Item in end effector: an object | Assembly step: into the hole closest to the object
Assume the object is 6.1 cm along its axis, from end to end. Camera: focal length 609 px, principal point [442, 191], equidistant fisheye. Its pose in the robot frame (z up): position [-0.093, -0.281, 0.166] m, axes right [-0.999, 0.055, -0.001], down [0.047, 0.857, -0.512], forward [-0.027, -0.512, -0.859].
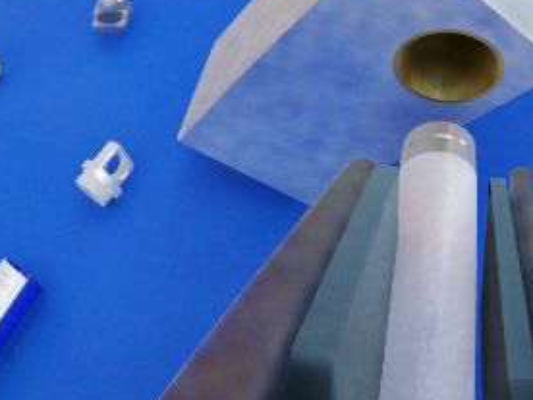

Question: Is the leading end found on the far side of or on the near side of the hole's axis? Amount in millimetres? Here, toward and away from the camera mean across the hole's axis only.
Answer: far side, 10.3 mm

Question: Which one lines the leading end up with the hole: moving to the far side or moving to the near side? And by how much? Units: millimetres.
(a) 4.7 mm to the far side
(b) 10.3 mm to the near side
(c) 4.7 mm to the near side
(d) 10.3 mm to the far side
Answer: b

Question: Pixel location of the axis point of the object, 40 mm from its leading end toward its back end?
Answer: [417, 360]

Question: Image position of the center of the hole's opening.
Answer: [448, 68]

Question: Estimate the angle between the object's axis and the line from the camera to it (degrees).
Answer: 43°

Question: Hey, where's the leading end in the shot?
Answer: [439, 142]

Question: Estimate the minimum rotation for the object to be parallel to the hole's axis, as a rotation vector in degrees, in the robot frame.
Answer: [-12, 2, -1]

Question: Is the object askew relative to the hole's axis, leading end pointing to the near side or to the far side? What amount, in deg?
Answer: far side, 12°

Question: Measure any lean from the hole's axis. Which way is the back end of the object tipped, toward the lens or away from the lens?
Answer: Toward the lens

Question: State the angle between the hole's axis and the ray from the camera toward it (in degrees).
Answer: 48°

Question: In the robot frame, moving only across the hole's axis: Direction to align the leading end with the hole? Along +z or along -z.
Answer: +z

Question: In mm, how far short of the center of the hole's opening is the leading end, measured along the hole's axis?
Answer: 7.5 mm

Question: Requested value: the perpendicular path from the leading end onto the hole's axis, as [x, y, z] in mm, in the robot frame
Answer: [-0.8, 0.1, 10.2]

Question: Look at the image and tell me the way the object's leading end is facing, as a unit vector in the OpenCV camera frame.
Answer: [0.07, -0.73, 0.68]

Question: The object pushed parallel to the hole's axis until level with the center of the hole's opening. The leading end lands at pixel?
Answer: [443, 107]

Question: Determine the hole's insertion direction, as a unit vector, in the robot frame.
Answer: [-0.13, -0.99, 0.00]
